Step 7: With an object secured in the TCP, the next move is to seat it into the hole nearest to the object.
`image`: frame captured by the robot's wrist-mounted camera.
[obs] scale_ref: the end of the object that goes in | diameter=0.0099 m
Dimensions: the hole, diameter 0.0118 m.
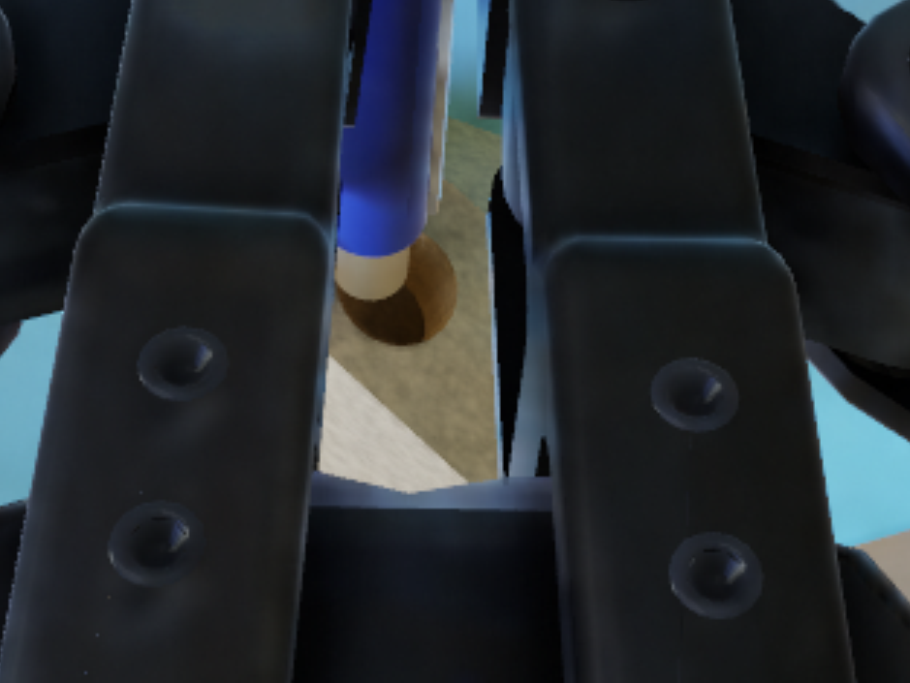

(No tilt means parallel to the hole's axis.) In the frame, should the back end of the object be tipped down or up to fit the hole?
down
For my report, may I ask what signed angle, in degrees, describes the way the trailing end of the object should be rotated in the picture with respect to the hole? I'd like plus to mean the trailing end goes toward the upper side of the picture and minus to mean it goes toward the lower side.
-16°
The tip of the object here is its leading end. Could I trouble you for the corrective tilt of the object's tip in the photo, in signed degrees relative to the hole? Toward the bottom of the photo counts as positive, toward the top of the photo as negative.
-16°
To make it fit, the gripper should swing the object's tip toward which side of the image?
Left
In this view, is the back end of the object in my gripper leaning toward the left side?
Yes
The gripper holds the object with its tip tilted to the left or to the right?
The tip is tilted to the right.
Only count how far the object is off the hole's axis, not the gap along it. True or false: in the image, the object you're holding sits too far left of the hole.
True
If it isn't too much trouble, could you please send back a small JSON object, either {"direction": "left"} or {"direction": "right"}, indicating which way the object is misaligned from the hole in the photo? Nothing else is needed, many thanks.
{"direction": "left"}
